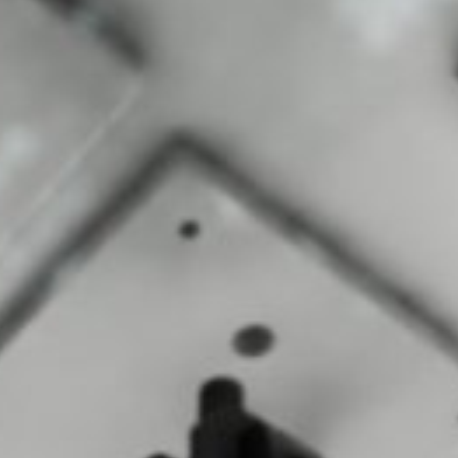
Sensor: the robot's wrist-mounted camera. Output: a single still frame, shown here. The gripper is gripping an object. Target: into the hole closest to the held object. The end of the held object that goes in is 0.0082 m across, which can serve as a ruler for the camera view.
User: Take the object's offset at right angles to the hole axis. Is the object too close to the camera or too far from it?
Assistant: Too close
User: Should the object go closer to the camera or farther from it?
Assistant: Farther
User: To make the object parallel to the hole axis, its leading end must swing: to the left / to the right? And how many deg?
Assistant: Unclear from this view: probably between 20° left and 10° right. I'd look again from closer, or from another side.
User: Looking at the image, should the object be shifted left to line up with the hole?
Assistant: No
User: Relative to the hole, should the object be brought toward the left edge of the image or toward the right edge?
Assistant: It should be brought toward the right edge.
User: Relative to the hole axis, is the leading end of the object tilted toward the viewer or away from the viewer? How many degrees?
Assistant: Unclear from this view: probably between 25° toward and 6° away. A closer look or another angle would help.
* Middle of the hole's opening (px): (253, 341)
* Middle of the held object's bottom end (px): (221, 390)
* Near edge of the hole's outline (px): (251, 326)
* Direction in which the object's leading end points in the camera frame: [0.00, -0.58, 0.81]
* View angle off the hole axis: 44°
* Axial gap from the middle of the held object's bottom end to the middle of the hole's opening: 19.0 mm
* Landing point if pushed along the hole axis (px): (212, 323)
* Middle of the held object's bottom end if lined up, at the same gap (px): (264, 408)
